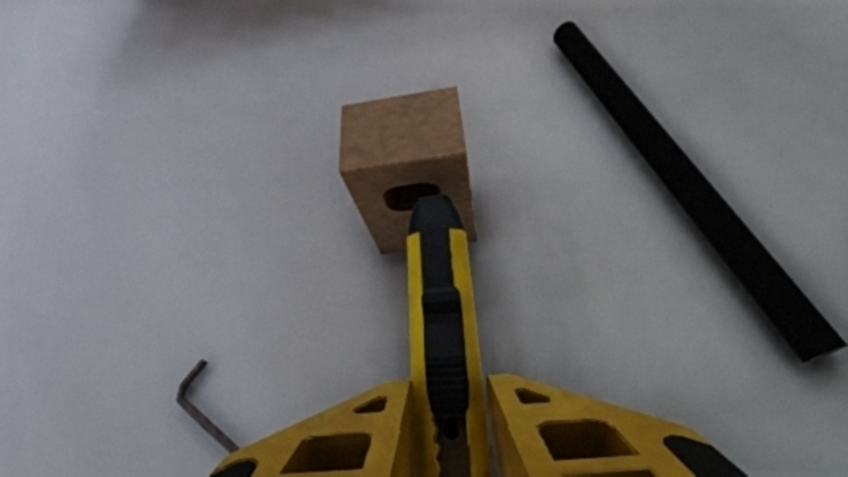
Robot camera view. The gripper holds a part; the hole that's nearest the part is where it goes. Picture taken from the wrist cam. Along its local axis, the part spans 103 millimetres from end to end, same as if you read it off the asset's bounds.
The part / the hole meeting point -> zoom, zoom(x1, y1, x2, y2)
zoom(230, 87, 620, 477)
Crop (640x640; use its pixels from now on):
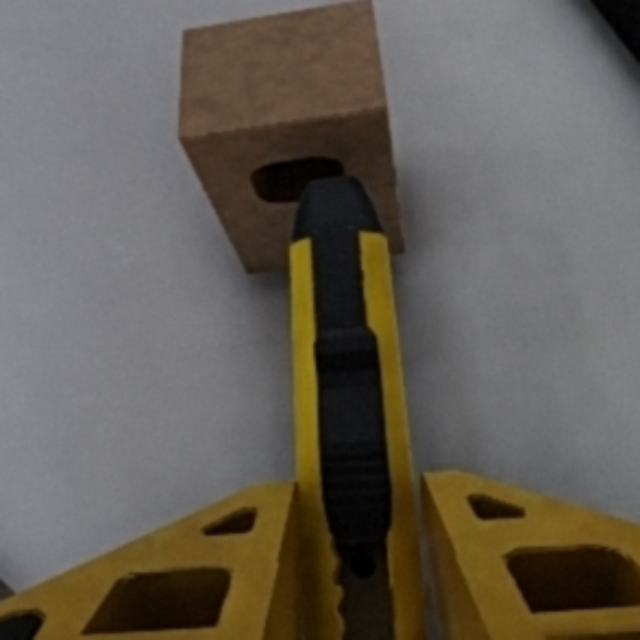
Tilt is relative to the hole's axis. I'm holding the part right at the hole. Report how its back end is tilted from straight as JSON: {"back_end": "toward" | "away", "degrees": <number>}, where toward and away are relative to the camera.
{"back_end": "away", "degrees": 5}
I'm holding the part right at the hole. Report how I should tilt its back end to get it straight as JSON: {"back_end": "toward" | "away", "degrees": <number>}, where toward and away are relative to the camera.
{"back_end": "toward", "degrees": 5}
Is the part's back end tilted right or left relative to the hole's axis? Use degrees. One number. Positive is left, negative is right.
1
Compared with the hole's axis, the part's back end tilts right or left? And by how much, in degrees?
Left, 1 degree
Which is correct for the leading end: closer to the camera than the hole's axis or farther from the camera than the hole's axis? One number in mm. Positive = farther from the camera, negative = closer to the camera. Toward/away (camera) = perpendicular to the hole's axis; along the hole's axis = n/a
-6.5
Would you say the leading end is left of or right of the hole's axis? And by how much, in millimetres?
Right, 5.6 mm
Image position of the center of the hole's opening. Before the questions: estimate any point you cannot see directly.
[299, 181]
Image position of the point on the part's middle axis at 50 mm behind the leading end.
[359, 535]
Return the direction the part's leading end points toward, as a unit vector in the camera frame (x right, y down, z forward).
[-0.05, -0.90, 0.43]
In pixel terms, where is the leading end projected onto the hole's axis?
[301, 214]
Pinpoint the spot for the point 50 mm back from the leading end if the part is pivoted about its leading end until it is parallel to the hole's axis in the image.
[366, 529]
